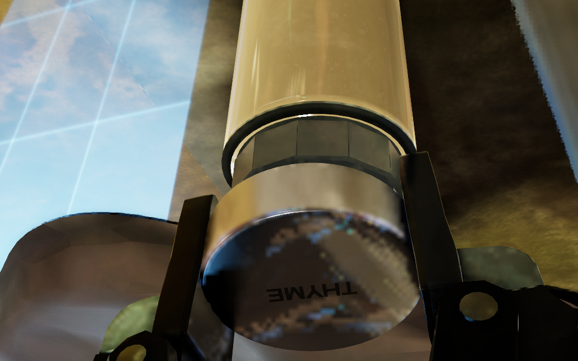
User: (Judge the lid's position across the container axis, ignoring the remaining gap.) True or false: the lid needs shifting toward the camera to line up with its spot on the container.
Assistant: True
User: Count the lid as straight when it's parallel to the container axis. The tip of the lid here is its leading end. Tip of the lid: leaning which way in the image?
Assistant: Left
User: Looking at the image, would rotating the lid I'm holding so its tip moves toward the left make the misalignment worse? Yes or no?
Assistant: Yes
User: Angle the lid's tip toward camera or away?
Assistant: toward
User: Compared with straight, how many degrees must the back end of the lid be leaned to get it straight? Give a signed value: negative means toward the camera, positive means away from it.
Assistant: +13°
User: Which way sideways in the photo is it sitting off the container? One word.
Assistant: left
